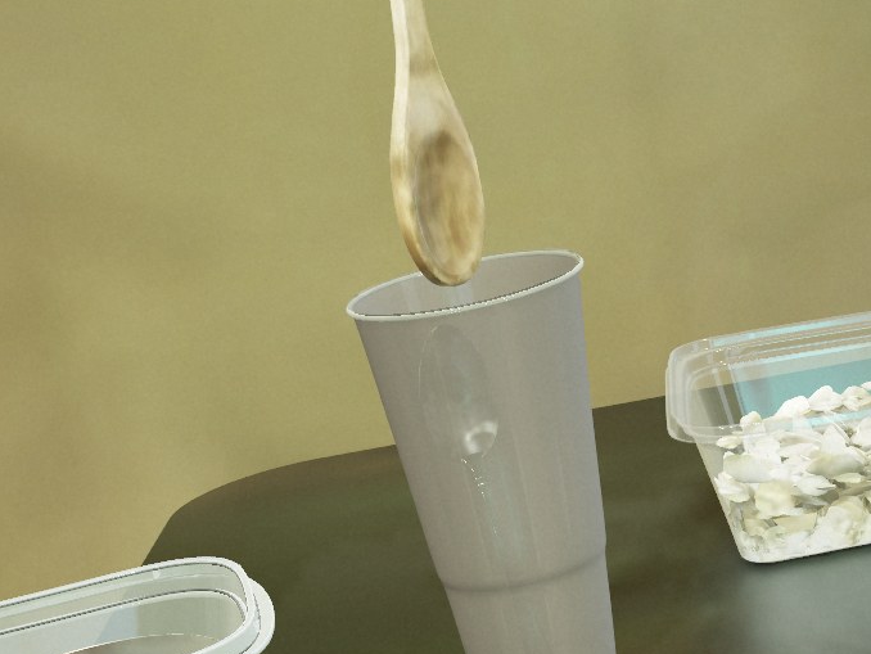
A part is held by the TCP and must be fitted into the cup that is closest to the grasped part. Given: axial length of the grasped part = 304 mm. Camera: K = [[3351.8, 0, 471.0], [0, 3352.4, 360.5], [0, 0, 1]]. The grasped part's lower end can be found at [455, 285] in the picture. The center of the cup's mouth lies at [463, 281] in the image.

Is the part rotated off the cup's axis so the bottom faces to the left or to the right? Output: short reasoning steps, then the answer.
Bottom at [455, 285]
50 mm back along its center line: [437, 162]
If it were straight, that would be at [429, 164]
The difference has a component of 7.6 px to the right
At about 2.51 px/mm, that's 7.6 / 2.51 = 3.0 mm
Its upper end leans asin(3.0 / 50) = 3° that way, so its bottom points to the left
Answer: Left
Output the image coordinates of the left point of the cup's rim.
[349, 305]
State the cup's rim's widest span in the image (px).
232 px
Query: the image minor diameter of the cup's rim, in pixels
44 px
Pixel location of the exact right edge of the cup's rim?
[578, 257]
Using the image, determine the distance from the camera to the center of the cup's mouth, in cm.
135.3 cm
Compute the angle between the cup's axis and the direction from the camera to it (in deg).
79°
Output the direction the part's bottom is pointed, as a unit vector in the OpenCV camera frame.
[0.14, 0.97, 0.19]
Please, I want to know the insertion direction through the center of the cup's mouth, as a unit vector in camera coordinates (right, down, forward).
[0.20, 0.96, 0.21]
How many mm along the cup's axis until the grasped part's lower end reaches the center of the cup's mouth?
1.1 mm
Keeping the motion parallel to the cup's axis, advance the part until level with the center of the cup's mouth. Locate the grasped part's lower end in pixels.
[455, 288]
